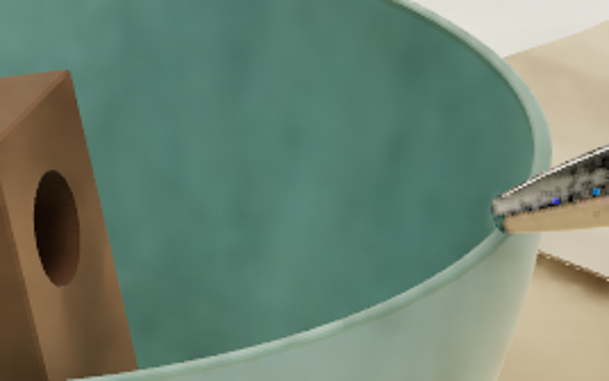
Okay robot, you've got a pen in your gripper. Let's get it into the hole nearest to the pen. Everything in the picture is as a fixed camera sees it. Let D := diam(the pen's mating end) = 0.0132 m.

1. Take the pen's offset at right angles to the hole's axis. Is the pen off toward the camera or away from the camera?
away from the camera

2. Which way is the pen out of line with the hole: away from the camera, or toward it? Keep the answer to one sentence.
It is out of line away from the camera.

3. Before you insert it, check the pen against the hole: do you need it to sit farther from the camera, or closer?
Closer

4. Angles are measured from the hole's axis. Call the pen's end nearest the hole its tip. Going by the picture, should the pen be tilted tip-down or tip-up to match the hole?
tip-up

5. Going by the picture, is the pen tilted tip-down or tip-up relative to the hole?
tip-down

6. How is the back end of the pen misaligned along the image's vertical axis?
Tilted up

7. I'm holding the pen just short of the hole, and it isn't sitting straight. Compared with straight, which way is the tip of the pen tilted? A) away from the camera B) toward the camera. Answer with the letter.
B

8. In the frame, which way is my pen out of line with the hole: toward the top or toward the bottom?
bottom
